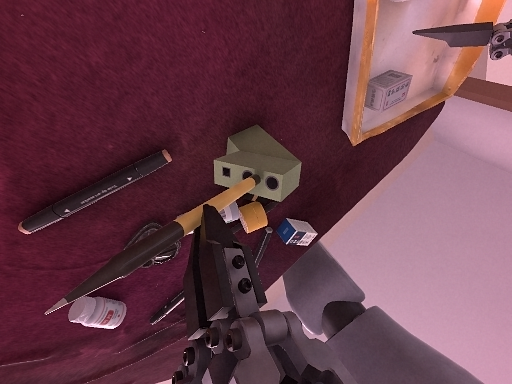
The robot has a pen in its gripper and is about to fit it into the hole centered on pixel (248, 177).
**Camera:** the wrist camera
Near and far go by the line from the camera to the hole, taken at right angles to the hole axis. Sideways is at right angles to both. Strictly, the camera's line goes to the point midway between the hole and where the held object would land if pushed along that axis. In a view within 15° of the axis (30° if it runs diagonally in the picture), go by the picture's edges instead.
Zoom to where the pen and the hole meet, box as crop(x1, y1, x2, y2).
crop(200, 120, 300, 220)
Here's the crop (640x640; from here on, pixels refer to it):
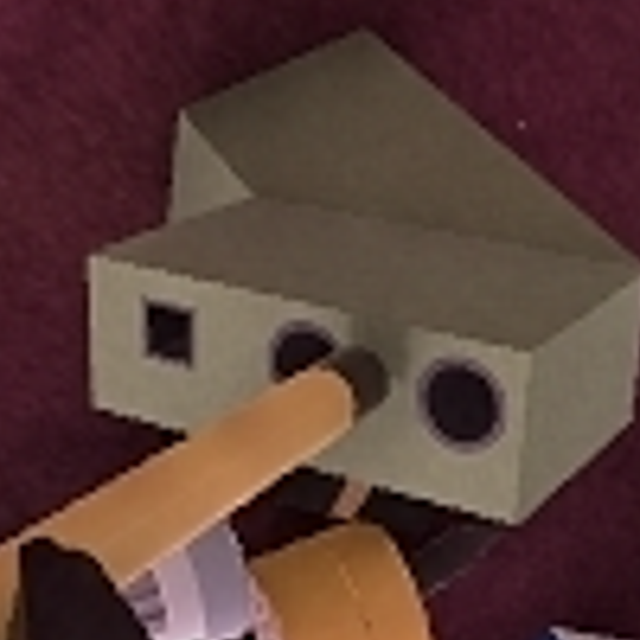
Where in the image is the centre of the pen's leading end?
(360, 378)
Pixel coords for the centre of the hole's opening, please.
(307, 367)
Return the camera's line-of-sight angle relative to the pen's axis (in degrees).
29 degrees
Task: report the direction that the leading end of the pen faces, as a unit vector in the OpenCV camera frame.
[0.41, -0.31, 0.86]
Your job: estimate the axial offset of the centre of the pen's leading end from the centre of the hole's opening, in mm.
0.6 mm
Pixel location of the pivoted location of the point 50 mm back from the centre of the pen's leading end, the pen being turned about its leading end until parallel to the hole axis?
(120, 518)
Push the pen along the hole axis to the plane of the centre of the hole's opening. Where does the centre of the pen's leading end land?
(362, 377)
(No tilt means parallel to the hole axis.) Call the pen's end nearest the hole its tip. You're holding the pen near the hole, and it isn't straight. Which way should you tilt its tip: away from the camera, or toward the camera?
toward
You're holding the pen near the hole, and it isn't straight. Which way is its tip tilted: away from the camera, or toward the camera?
away
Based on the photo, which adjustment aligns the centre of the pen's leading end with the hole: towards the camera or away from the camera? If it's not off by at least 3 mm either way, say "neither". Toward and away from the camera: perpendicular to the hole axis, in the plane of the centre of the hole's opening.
Away
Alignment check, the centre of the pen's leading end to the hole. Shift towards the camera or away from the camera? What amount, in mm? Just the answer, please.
Away, 7.1 mm
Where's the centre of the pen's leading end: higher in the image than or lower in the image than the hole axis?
Lower
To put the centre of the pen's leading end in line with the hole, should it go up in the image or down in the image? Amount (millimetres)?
Up, 4.7 mm
